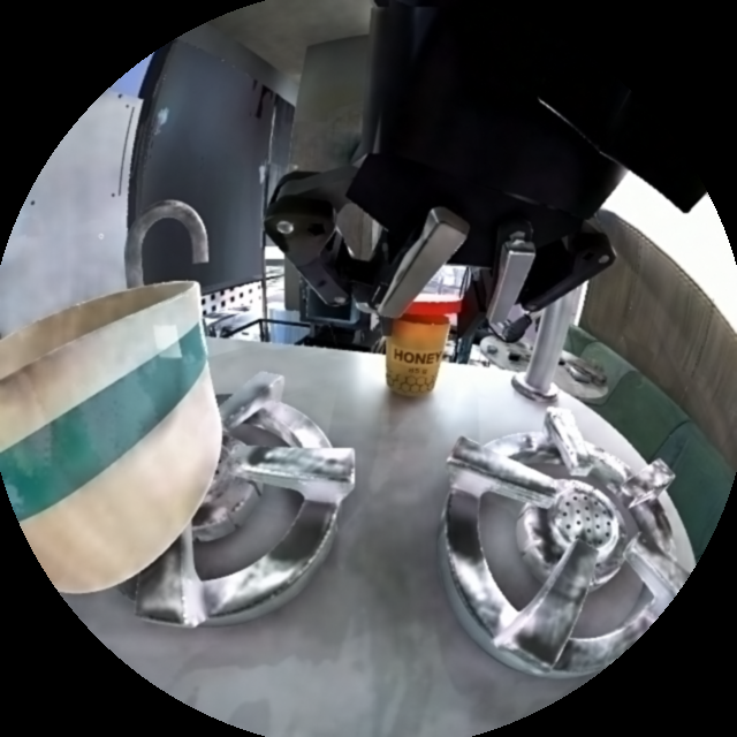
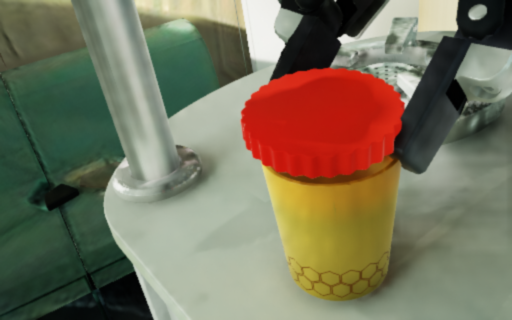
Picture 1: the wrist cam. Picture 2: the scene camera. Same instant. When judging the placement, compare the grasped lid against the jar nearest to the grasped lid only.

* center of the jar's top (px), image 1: (418, 314)
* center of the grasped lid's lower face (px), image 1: (424, 308)
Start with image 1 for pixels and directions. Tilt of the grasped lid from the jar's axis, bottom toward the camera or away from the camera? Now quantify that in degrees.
3° toward
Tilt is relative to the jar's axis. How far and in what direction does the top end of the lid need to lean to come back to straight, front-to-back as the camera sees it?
3° toward the camera
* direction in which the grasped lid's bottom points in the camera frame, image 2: [0.13, 0.78, 0.62]
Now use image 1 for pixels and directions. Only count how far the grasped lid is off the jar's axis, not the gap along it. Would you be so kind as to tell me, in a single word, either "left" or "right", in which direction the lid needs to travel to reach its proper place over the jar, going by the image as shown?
left
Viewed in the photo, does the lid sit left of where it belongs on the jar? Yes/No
No
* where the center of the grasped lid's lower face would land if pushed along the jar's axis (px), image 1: (423, 315)
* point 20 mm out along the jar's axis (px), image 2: (325, 86)
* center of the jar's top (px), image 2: (329, 144)
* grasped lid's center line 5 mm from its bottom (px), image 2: (320, 113)
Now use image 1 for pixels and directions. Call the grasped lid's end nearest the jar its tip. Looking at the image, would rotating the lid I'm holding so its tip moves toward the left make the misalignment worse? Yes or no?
No
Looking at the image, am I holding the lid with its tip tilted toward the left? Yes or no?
No
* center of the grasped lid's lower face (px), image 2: (321, 127)
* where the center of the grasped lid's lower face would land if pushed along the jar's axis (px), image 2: (322, 140)
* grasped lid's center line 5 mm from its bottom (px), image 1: (424, 301)
